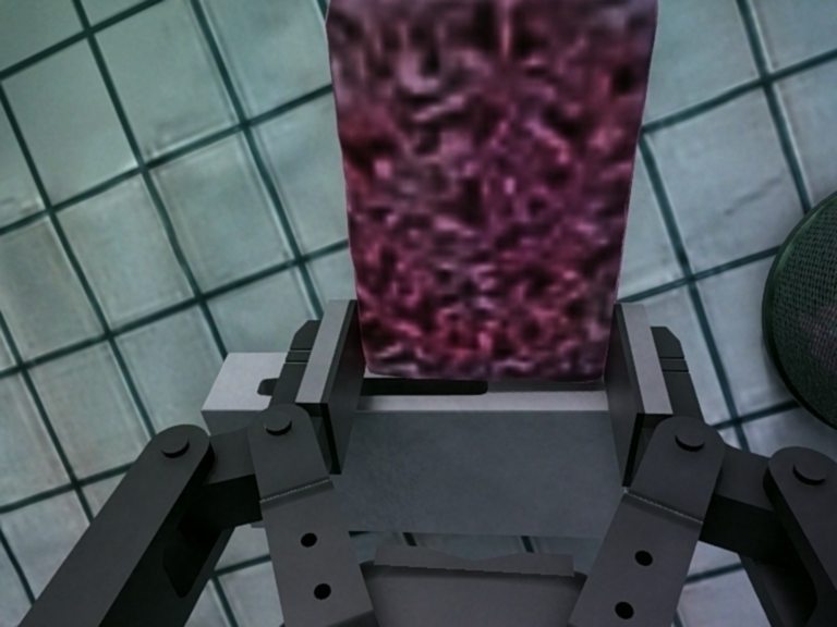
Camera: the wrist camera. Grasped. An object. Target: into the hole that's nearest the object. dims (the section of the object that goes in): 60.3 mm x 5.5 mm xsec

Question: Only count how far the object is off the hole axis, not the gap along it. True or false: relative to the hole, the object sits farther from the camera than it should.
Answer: False
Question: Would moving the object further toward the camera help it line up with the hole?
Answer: No
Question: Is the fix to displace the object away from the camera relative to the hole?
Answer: Yes
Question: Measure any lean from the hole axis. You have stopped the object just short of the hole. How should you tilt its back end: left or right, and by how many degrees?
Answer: Left, 4°
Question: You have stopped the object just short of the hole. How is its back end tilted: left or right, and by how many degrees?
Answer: Right, 4°
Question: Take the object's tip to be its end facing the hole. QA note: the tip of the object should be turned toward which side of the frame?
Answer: Right
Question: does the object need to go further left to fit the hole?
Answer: yes
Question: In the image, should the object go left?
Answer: Yes
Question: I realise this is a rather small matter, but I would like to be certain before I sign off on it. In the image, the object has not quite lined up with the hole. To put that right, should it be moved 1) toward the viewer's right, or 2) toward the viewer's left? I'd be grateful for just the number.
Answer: 2
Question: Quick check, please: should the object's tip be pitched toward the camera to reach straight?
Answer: No
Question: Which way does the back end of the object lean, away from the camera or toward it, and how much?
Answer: Away from the camera, 4 degrees.
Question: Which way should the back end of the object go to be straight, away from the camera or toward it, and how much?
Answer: Toward the camera, 4 degrees.
